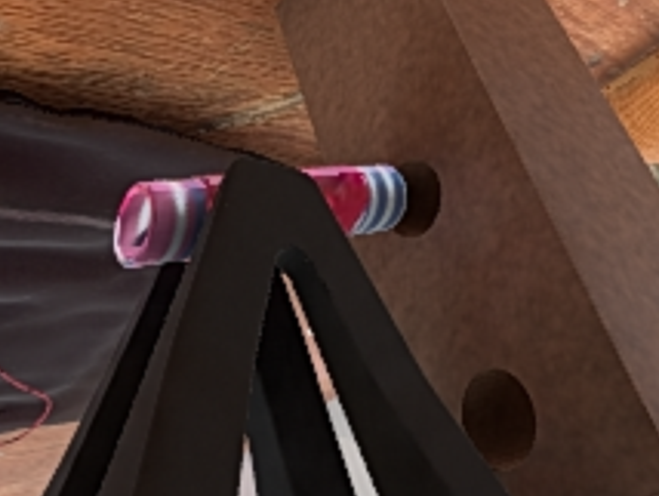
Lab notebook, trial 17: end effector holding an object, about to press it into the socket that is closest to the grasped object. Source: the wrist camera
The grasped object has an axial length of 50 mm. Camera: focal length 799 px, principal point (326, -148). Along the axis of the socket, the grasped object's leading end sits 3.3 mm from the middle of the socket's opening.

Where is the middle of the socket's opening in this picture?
(412, 198)

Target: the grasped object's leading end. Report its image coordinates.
(384, 196)

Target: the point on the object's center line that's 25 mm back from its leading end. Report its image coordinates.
(273, 208)

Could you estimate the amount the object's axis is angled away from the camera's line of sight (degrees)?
46.6

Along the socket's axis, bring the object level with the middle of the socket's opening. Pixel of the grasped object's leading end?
(397, 196)

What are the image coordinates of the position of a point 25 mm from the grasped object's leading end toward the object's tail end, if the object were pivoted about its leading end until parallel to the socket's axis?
(270, 198)

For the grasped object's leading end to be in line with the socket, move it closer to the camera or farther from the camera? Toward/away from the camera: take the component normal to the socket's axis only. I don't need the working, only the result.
Closer

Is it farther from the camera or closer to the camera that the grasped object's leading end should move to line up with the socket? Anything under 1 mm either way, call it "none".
Closer

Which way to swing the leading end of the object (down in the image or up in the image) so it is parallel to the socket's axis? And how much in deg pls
3.6 degrees down

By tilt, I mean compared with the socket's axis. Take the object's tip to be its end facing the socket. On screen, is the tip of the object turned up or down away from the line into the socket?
up
